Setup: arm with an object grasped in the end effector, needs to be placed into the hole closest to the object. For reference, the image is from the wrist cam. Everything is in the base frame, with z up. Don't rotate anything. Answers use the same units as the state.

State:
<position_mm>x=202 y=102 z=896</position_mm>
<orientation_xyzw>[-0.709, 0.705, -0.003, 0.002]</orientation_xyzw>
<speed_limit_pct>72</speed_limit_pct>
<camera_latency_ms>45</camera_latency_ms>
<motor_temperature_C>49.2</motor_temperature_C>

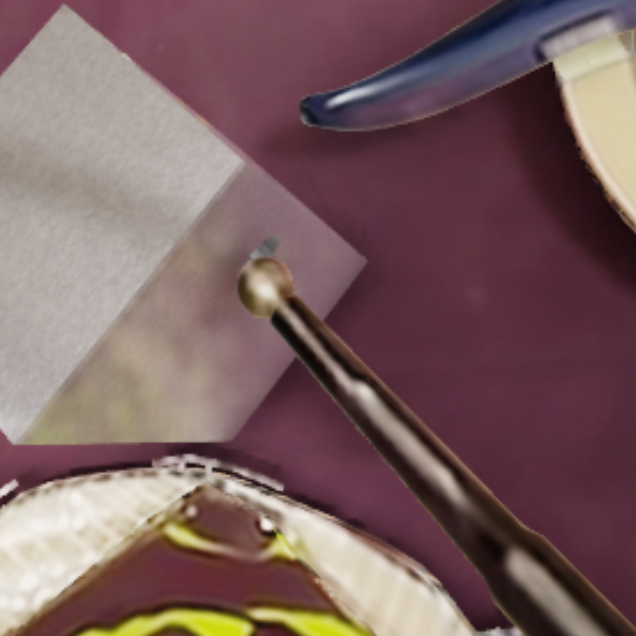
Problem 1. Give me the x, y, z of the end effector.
x=202 y=102 z=896
